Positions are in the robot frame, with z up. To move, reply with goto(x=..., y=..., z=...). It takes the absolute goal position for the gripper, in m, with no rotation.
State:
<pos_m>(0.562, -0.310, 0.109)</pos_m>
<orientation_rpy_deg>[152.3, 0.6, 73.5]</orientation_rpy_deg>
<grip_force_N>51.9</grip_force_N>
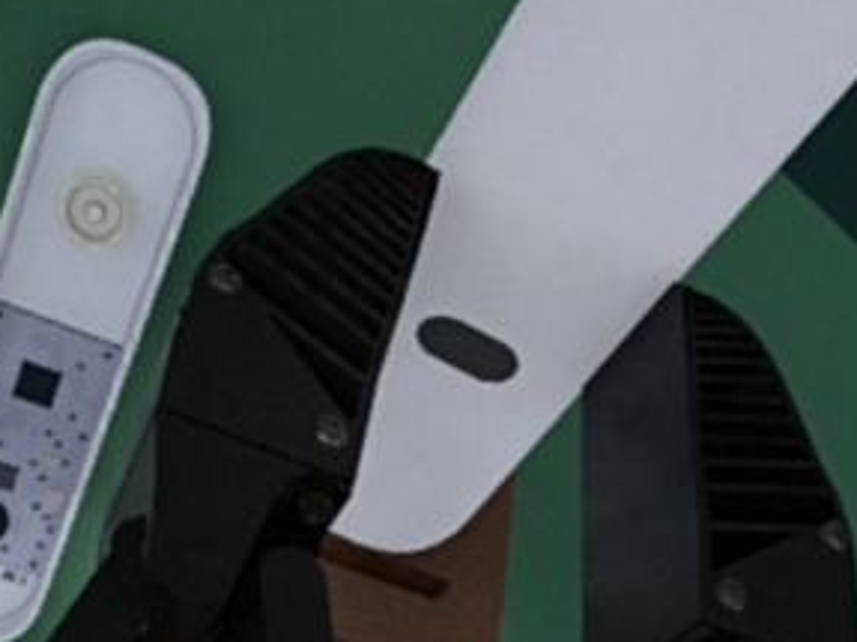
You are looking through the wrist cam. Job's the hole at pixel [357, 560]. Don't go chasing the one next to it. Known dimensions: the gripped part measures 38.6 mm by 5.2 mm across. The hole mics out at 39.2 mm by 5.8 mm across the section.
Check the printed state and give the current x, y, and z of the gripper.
(0.562, -0.310, 0.109)
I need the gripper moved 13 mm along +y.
goto(x=0.562, y=-0.297, z=0.109)
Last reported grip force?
51.9 N
